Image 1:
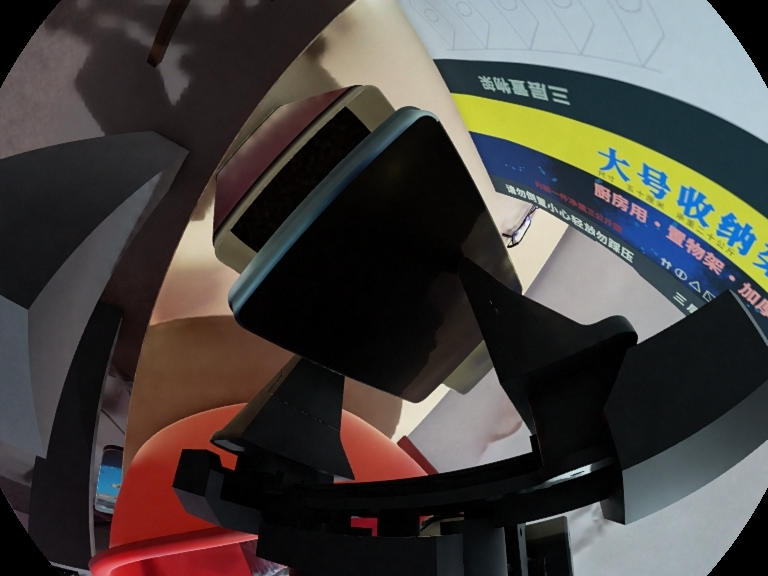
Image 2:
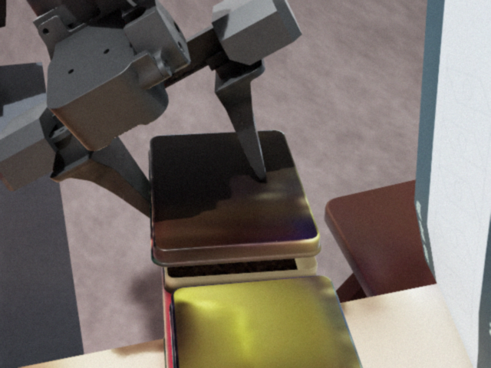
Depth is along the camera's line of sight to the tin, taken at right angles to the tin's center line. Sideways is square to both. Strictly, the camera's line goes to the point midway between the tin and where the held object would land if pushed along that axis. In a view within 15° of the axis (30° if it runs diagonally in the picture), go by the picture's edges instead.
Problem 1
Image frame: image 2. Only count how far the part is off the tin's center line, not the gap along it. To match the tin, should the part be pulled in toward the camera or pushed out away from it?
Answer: Pushed out

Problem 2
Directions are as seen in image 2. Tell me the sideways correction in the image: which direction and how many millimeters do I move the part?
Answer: Right, 2.9 mm
